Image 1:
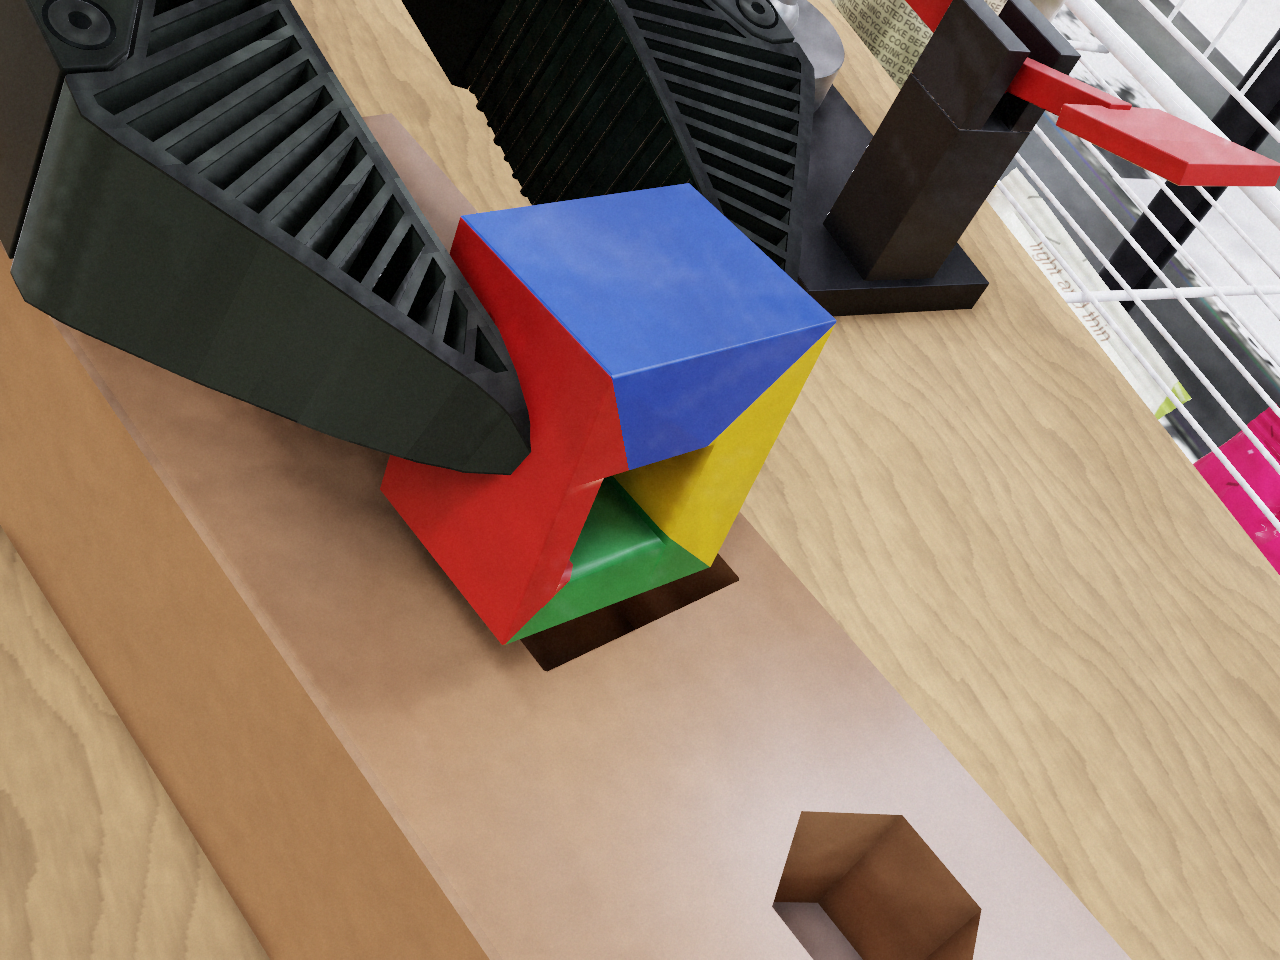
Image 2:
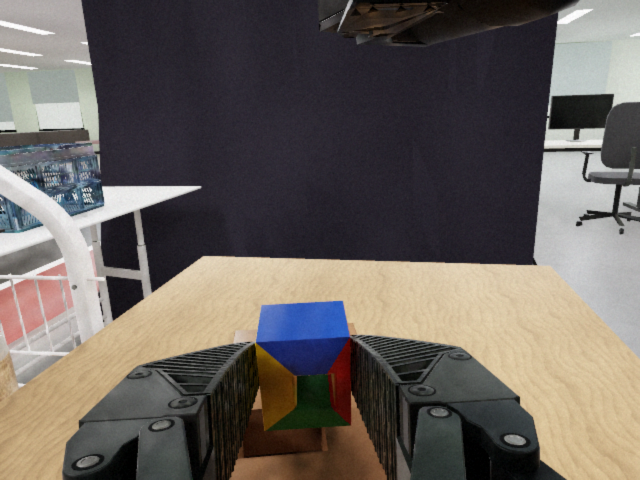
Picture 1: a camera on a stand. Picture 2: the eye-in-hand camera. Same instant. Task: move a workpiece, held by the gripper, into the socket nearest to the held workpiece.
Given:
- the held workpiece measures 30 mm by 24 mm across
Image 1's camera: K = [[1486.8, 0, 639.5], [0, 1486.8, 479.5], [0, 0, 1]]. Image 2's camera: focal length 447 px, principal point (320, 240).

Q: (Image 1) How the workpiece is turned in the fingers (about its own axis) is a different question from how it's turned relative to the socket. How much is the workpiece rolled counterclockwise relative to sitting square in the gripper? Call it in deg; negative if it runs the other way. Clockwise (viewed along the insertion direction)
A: -0.5
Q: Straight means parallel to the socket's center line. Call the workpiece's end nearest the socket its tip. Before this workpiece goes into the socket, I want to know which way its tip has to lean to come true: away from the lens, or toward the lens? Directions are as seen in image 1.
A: Away from the lens
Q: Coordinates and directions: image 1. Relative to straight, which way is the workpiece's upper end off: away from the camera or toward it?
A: Its upper end is off away from the camera.
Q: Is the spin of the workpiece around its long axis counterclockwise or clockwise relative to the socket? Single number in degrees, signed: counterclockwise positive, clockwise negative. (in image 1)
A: -2.8
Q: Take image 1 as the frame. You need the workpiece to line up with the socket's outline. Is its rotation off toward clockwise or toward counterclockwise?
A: It's off toward clockwise.
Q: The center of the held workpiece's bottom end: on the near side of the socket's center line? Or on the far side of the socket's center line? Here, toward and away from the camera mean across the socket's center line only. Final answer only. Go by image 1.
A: Near side
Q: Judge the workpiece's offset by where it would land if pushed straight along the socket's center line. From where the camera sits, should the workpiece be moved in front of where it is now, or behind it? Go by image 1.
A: behind
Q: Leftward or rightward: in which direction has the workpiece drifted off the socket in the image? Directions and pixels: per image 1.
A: Leftward
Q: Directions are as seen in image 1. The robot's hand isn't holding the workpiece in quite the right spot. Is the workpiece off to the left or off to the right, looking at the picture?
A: It's off to the left.
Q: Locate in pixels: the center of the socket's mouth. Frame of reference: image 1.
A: (582, 542)
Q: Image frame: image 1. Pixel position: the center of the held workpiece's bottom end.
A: (548, 529)
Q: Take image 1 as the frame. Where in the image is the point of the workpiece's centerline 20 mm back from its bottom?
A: (603, 394)
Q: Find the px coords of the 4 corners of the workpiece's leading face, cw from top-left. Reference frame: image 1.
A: (377, 489), (588, 431), (711, 567), (501, 647)
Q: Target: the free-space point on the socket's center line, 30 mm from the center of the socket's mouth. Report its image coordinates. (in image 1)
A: (678, 366)
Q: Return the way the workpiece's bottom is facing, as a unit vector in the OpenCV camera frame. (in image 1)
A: [-0.32, 0.71, 0.62]
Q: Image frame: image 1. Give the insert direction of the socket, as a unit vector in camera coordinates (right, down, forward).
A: [-0.36, 0.65, 0.67]
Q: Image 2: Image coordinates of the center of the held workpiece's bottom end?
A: (307, 404)
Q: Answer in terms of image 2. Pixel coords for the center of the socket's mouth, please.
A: (281, 429)
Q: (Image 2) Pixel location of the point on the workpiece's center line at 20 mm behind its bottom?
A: (304, 359)
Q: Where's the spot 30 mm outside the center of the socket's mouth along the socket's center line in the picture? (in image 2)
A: (276, 356)
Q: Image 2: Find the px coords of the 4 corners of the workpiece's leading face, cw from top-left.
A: (268, 385), (344, 381), (351, 426), (264, 431)
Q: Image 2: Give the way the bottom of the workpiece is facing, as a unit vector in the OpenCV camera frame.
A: [0.04, 0.93, 0.36]
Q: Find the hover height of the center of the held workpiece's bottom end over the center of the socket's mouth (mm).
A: 8.7 mm
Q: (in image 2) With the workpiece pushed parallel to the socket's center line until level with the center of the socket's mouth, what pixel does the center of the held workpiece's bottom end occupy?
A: (308, 424)
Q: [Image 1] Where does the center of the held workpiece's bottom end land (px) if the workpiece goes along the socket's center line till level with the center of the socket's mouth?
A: (524, 576)
